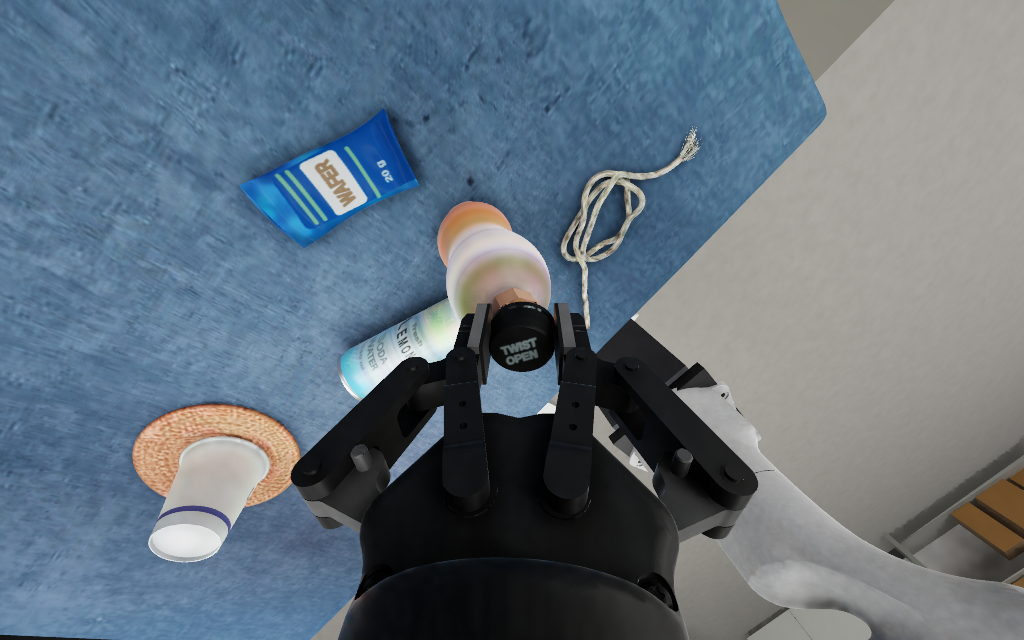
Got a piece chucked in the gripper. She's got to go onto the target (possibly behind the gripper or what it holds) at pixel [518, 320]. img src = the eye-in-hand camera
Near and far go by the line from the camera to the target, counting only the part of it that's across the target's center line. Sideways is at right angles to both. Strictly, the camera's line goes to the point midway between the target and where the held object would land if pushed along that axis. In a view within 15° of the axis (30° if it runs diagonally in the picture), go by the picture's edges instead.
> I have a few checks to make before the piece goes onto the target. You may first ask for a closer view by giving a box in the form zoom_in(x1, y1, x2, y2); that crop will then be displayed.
zoom_in(470, 250, 590, 370)
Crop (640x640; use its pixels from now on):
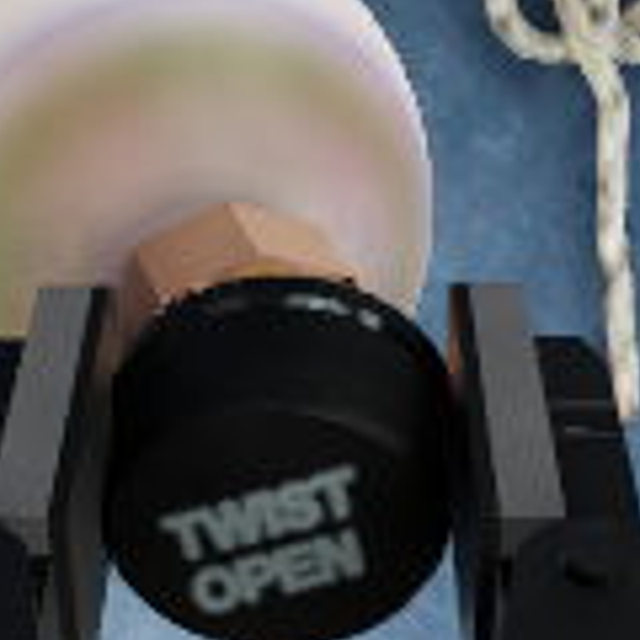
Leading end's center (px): (282, 414)
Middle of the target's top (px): (260, 378)
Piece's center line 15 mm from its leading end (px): (278, 522)
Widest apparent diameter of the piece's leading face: 346 px
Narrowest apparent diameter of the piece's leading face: 264 px
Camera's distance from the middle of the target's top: 19.3 cm
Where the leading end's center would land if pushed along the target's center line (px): (259, 373)
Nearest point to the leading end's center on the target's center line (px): (283, 419)

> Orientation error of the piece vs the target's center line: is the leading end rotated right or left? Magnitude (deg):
Right, 19 deg

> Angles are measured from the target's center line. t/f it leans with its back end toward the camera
false

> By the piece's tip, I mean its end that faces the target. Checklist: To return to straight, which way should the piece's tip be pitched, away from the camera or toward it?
The tip should be pitched 4° away from the camera.
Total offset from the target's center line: 1 mm
